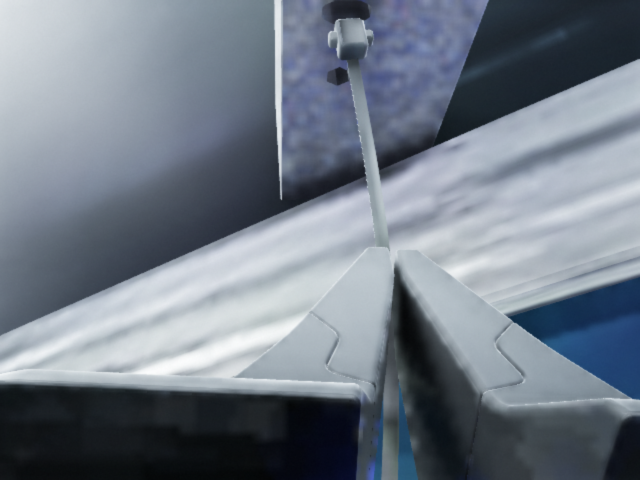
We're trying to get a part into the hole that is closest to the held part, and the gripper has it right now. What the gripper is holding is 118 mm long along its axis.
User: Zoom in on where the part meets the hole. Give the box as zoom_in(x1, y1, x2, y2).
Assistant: zoom_in(250, 0, 450, 200)
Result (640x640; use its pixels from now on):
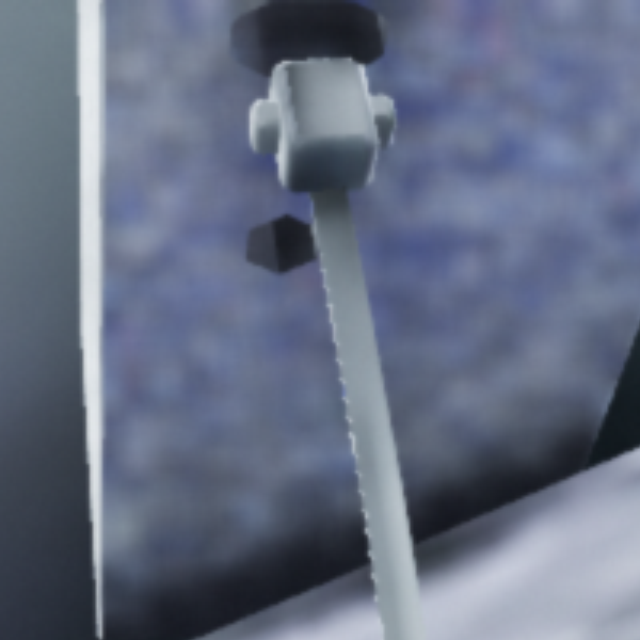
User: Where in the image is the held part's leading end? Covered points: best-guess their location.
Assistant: (314, 78)
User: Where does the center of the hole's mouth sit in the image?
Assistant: (308, 41)
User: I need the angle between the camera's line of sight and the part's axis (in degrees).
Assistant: 44
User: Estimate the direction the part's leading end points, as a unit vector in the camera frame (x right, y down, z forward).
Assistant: [-0.07, -0.90, 0.42]
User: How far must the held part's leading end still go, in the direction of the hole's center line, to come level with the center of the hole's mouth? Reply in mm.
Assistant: 5.9 mm
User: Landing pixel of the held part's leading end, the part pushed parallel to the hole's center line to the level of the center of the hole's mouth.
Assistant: (306, 26)
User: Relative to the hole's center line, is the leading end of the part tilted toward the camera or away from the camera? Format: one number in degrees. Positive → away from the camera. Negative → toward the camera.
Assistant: -3
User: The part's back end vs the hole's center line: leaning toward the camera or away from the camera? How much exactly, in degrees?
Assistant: 3° away
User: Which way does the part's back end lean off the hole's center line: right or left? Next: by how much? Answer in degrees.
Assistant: 1° left
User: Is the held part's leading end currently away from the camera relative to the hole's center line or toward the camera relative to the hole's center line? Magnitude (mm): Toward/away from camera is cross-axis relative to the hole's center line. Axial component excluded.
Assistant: 1.5 mm toward
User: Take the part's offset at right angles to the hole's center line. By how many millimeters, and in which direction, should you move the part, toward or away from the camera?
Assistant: 1.5 mm away from the camera
